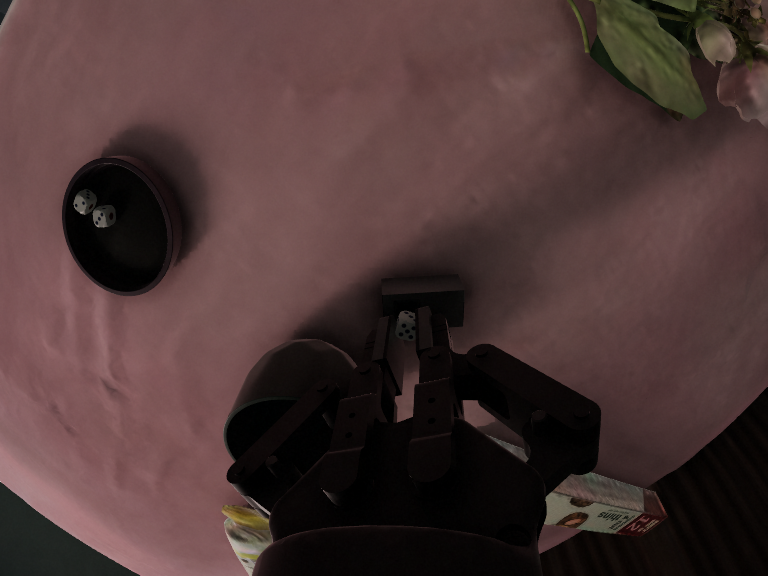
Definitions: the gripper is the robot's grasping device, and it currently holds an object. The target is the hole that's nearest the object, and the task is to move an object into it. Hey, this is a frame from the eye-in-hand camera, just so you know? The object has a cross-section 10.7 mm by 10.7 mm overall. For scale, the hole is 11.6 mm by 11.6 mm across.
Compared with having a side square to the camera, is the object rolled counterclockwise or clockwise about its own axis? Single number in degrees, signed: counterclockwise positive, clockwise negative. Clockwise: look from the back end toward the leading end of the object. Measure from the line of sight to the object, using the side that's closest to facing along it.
-13
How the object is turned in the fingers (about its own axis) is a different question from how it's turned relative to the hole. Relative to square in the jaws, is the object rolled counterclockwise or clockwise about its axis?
Clockwise
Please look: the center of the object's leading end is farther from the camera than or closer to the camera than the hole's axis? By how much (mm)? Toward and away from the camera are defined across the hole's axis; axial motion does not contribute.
0 mm
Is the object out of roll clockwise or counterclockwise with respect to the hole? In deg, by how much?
Clockwise, 18°
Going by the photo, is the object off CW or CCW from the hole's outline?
It's off 18° CW.
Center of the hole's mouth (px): [406, 311]
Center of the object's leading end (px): [408, 320]
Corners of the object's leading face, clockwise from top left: [400, 308], [421, 314], [415, 331], [395, 326]
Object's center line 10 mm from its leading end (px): [407, 330]
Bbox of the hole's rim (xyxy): [395, 300, 418, 321]
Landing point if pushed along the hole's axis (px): [406, 311]
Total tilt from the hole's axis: 7°
